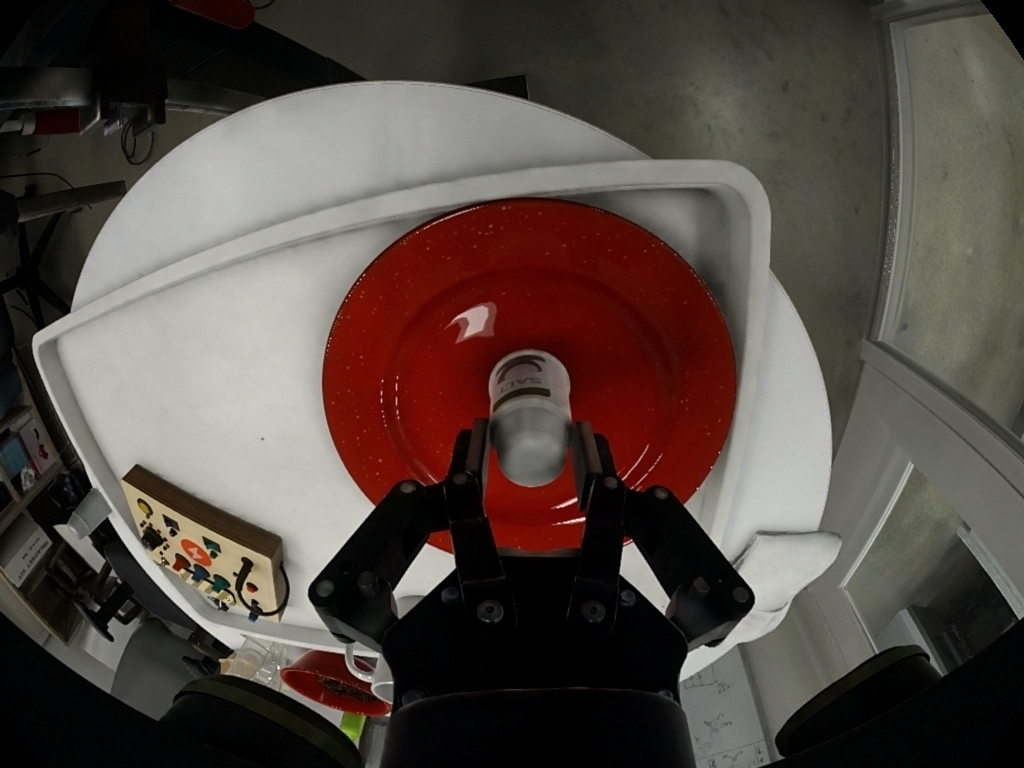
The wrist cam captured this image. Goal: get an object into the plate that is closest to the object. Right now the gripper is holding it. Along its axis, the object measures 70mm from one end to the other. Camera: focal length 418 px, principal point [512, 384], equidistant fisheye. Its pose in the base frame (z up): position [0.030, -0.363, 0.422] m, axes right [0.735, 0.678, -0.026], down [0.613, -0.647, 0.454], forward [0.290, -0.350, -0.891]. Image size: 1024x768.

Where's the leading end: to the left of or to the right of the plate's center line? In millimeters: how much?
Right, 1 mm
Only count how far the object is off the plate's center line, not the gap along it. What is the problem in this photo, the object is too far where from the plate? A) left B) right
B
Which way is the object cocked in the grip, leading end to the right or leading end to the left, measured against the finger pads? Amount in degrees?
0°
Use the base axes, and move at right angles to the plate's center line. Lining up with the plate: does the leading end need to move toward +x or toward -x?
+x
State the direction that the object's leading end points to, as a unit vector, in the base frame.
[-0.01, -0.01, -1.00]
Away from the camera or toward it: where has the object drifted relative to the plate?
Toward it
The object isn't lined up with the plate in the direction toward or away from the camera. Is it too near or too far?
Too near
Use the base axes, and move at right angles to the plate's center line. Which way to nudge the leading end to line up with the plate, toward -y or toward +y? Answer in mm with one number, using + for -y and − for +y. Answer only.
18
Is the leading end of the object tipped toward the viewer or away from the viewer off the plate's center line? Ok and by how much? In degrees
0°
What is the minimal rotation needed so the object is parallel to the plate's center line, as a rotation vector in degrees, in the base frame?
[0, -1, 0]
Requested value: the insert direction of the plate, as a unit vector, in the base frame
[0.00, 0.00, -1.00]
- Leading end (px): [529, 386]
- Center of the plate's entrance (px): [528, 416]
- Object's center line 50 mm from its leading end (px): [531, 437]
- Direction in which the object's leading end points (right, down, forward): [0.02, -0.46, 0.89]
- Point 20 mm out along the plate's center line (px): [528, 435]
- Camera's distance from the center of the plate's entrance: 25.0 cm
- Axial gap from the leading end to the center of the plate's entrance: 7 mm
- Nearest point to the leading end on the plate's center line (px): [528, 422]
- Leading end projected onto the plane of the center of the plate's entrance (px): [529, 381]
